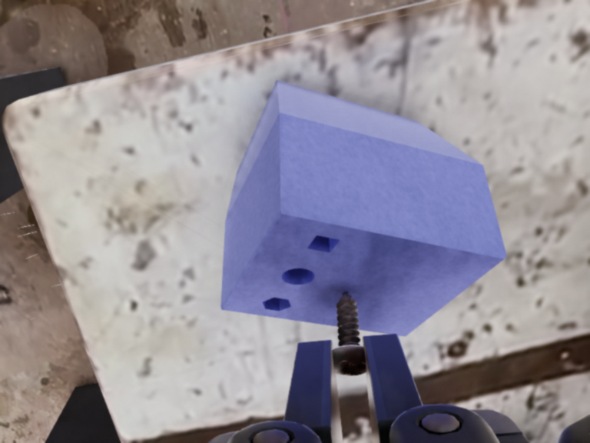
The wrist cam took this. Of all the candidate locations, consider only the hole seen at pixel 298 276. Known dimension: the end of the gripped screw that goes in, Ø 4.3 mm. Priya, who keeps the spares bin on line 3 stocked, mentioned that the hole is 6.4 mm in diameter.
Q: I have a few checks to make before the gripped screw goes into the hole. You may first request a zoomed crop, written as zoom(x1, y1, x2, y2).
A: zoom(260, 220, 440, 400)
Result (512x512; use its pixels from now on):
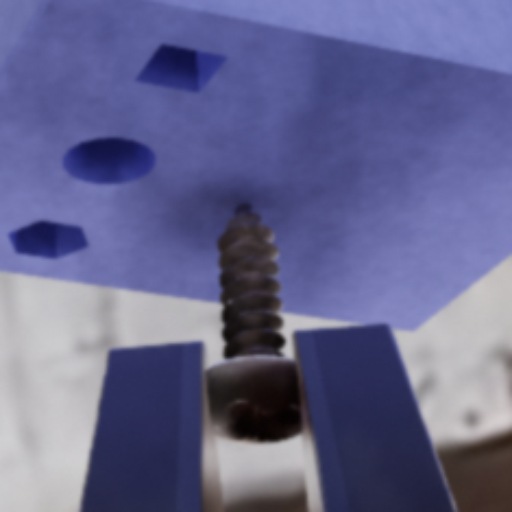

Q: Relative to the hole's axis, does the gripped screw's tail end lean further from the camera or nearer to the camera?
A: nearer

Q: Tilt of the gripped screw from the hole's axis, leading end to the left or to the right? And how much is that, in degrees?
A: 1 degree right

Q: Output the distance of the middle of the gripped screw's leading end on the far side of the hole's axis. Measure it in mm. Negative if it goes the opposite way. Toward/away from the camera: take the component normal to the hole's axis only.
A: 7.3

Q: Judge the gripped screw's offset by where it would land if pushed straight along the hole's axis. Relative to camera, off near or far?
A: Far

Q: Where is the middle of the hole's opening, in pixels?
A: x=109, y=161

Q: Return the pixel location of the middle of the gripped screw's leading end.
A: x=243, y=207

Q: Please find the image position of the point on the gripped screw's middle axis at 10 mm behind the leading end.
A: x=251, y=332

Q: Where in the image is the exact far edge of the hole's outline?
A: x=112, y=184

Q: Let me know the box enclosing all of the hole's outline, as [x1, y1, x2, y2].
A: [62, 137, 155, 184]

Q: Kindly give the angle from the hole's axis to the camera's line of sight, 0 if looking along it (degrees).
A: 61

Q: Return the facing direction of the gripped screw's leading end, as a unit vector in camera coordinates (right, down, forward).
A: [0.00, -0.77, 0.63]

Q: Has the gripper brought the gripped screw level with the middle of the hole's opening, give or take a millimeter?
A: yes

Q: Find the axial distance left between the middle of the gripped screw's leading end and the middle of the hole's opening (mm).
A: 0.2

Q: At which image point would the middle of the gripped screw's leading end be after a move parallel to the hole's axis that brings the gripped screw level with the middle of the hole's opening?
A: x=243, y=205

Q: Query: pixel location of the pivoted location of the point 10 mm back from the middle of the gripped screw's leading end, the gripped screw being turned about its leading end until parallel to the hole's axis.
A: x=253, y=337
